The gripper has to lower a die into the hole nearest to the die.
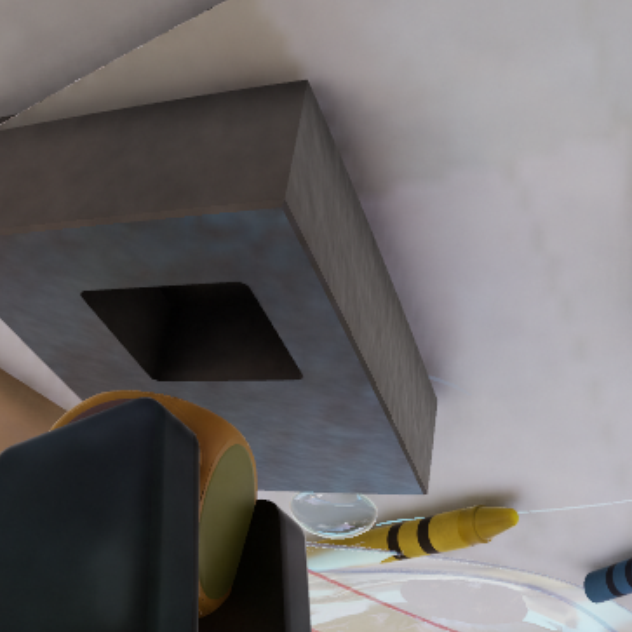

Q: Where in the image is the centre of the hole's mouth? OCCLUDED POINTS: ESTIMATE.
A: (194, 337)

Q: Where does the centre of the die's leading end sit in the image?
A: (170, 430)

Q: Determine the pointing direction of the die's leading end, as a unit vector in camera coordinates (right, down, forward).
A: [0.29, -0.81, 0.52]

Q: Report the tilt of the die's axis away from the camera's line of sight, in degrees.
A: 67°

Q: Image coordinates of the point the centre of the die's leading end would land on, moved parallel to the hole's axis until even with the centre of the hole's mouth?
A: (194, 337)

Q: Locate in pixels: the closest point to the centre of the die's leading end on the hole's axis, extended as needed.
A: (171, 430)

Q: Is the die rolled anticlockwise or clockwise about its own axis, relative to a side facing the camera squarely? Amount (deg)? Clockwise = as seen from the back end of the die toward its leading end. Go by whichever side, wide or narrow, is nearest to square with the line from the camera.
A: Anticlockwise, 26°

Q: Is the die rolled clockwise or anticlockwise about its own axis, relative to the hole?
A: Clockwise

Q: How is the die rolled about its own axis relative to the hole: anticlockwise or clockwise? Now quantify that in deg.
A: Clockwise, 6°

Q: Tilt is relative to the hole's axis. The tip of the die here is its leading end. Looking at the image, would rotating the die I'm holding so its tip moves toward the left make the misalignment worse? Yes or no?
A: No

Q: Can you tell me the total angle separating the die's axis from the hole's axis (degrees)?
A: 4°
